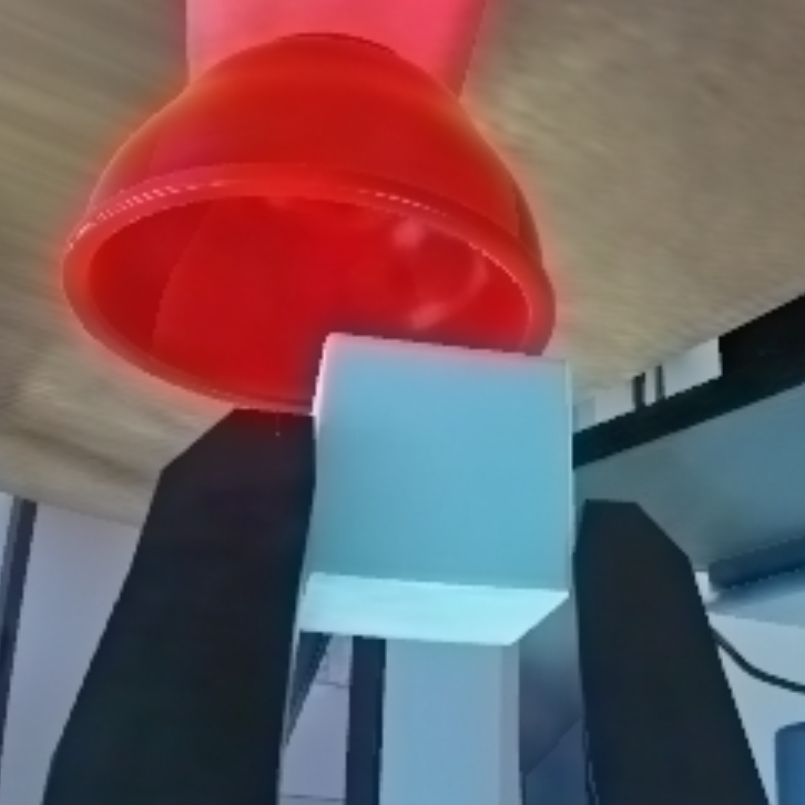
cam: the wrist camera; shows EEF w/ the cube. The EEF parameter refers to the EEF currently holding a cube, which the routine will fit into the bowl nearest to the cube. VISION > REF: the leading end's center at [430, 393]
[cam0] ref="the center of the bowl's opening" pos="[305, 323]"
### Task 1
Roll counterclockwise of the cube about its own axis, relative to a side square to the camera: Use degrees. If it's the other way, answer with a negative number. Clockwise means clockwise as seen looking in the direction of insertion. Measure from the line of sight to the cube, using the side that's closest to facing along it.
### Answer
-9

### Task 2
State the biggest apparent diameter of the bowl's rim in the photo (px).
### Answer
445 px

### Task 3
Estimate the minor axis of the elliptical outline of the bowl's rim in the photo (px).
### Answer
207 px

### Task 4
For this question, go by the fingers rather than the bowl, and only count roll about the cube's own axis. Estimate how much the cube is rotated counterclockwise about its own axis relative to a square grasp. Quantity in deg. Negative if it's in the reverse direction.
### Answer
-2

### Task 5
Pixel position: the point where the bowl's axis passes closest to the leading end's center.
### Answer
[303, 344]

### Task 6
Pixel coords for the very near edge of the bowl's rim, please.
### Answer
[300, 199]

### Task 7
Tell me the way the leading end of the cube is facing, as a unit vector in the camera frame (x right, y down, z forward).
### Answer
[0.01, -0.83, 0.56]

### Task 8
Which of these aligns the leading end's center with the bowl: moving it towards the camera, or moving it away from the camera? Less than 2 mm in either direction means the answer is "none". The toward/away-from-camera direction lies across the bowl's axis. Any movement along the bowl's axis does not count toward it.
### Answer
Towards

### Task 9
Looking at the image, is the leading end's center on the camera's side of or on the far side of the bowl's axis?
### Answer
Far side

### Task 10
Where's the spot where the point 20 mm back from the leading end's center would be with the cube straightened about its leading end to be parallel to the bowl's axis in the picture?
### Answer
[423, 585]
